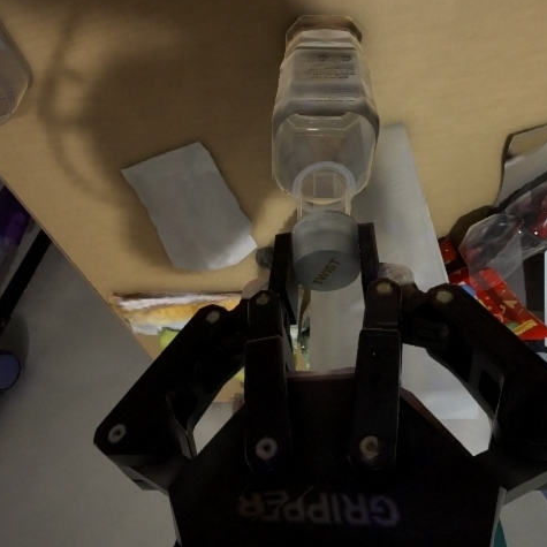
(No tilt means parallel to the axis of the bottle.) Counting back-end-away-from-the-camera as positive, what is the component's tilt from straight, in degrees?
4.7 degrees

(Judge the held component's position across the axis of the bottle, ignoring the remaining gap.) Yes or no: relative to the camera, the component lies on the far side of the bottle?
Yes

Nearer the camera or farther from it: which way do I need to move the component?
Nearer the camera.

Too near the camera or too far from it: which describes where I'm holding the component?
Too far from it.
